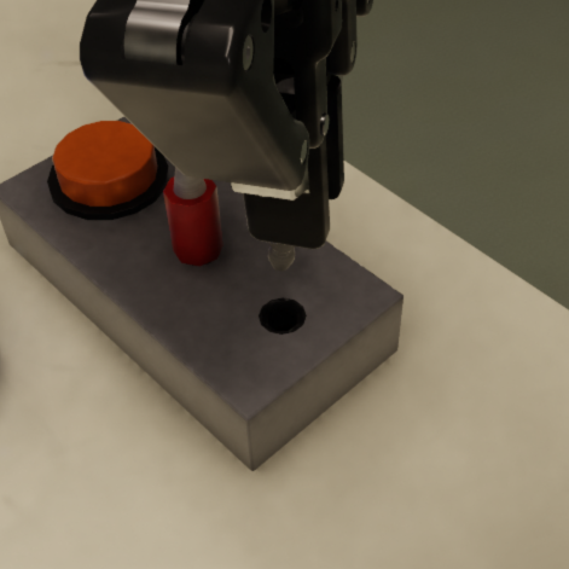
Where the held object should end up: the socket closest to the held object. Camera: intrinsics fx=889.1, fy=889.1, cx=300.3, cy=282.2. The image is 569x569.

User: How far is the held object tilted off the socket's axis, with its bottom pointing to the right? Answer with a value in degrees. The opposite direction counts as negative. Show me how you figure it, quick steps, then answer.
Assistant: Bottom at [280, 265]
10 mm back along its center line: [282, 243]
If it were straight, that would be at [279, 242]
The difference has a component of 3.0 px to the right
At about 3.4 px/mm, that's 3.0 / 3.4 = 0.9 mm
Its tail end leans asin(0.9 / 10) = 5° that way, so its bottom points to the left
=> -5
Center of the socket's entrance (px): [282, 315]
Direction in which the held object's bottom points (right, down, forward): [-0.08, 0.65, 0.76]
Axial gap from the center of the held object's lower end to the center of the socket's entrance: 23.7 mm
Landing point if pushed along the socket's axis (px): [282, 315]
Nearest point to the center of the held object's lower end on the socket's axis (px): [280, 265]
